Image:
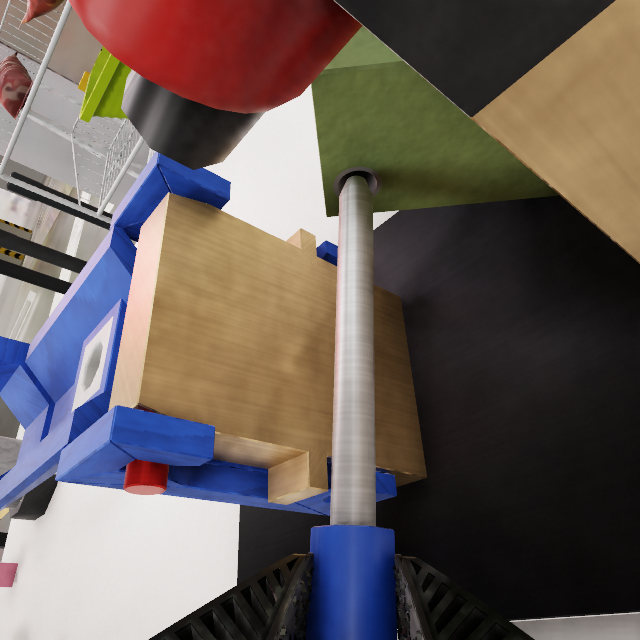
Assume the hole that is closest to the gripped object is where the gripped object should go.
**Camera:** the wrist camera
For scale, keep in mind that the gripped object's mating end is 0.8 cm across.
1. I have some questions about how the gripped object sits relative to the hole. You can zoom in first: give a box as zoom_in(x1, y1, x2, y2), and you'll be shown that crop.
zoom_in(280, 90, 450, 260)
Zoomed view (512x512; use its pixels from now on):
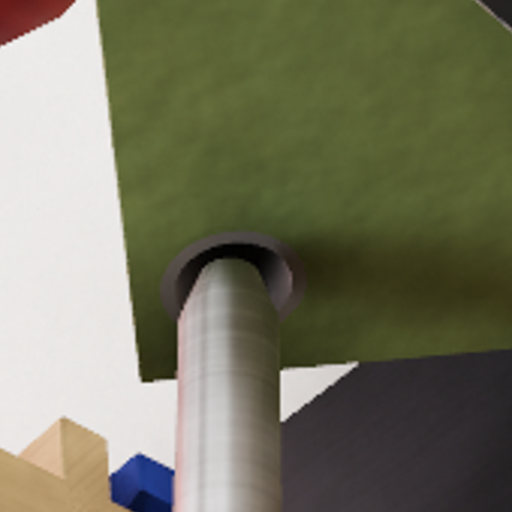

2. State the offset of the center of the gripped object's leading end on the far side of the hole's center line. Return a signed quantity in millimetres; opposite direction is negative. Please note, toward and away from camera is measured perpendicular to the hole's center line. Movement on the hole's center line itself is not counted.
-3.9

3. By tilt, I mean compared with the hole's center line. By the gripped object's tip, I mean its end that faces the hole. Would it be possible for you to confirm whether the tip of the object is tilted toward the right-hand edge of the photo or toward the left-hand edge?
It is tilted toward the right-hand edge.

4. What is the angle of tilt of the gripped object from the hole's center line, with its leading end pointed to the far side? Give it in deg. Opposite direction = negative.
-3
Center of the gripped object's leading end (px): (229, 277)
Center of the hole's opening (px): (233, 287)
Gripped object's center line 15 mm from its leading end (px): (228, 425)
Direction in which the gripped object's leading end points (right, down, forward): [0.04, -0.88, 0.47]
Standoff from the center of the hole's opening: 2.7 mm
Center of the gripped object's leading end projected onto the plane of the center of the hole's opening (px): (226, 253)
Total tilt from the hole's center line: 6°
